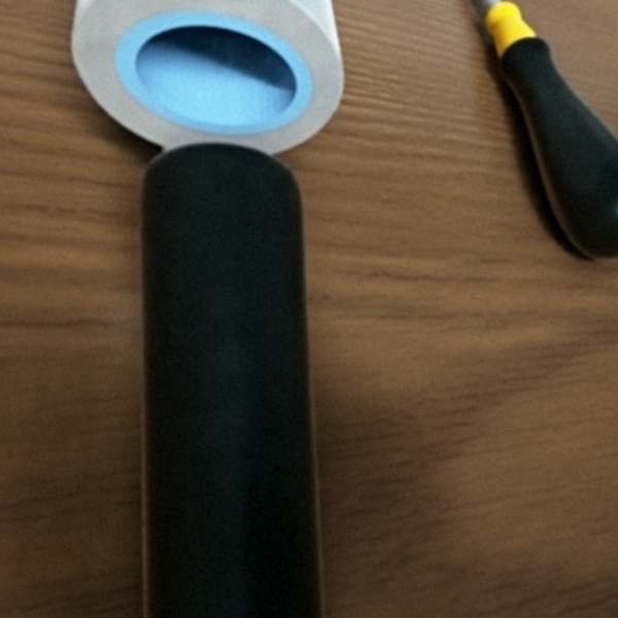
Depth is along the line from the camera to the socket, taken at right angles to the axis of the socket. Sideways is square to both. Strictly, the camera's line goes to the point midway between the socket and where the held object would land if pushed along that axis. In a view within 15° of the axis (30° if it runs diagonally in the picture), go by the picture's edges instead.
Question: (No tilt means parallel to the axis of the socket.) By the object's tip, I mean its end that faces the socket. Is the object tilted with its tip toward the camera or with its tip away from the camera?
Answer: It's tilted 5° with its tip toward the camera.
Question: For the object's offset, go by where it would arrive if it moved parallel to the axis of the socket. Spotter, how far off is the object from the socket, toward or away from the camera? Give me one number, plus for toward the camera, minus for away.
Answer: -1 mm
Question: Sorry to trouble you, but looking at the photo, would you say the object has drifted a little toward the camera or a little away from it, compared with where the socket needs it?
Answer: away
